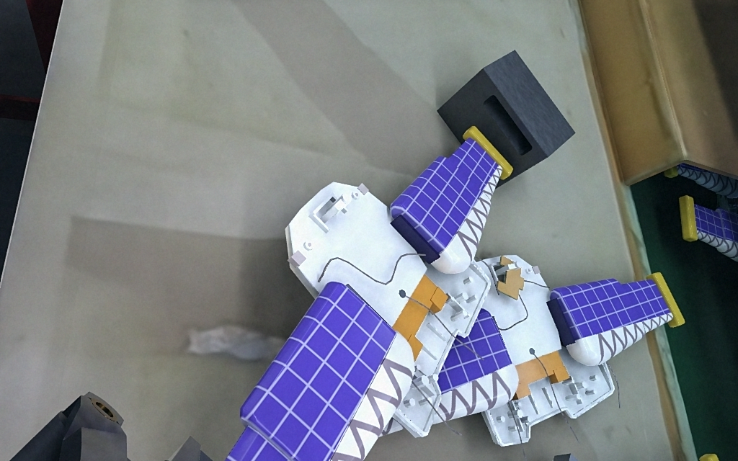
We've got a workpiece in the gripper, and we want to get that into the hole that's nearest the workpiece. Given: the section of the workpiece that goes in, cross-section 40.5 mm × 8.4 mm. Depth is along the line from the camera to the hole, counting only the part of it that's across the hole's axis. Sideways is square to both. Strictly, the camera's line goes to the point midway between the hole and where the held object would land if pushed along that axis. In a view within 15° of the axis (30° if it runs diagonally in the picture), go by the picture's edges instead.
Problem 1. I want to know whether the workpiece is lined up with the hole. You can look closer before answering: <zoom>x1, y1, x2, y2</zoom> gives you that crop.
<zoom>250, 0, 580, 330</zoom>
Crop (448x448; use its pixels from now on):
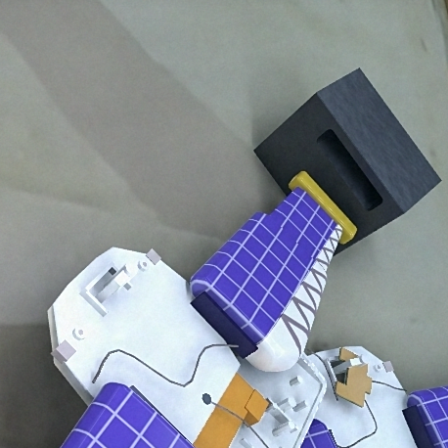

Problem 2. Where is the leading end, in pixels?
(325, 203)

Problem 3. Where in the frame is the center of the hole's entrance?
(349, 170)

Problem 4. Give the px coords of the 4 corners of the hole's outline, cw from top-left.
(314, 140), (330, 127), (384, 201), (367, 212)

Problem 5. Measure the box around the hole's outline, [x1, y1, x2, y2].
[314, 127, 384, 212]

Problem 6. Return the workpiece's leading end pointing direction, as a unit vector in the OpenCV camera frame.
[0.43, -0.53, 0.73]

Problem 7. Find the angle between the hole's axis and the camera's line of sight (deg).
36 degrees

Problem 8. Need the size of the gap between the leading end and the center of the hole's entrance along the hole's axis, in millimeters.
7 mm

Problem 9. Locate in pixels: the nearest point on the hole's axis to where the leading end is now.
(341, 176)

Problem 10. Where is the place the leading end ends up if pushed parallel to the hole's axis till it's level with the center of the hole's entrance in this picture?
(333, 197)

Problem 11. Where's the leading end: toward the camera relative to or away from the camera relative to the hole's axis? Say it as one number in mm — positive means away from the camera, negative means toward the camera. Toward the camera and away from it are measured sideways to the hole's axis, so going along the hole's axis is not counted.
+17

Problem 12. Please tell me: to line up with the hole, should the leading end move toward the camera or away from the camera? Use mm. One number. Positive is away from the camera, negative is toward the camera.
-17

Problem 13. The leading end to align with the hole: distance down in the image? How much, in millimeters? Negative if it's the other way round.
-6

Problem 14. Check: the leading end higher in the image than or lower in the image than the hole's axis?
Lower

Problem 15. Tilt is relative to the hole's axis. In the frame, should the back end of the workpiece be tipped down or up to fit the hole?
up

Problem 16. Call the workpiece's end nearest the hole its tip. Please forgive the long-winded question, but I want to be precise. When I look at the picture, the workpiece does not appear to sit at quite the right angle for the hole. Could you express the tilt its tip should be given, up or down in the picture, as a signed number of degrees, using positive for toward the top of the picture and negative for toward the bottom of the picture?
-10°

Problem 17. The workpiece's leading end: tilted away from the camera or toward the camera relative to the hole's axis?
Away

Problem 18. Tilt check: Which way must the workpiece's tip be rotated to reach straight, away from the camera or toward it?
The tip must be rotated 12° toward the camera.
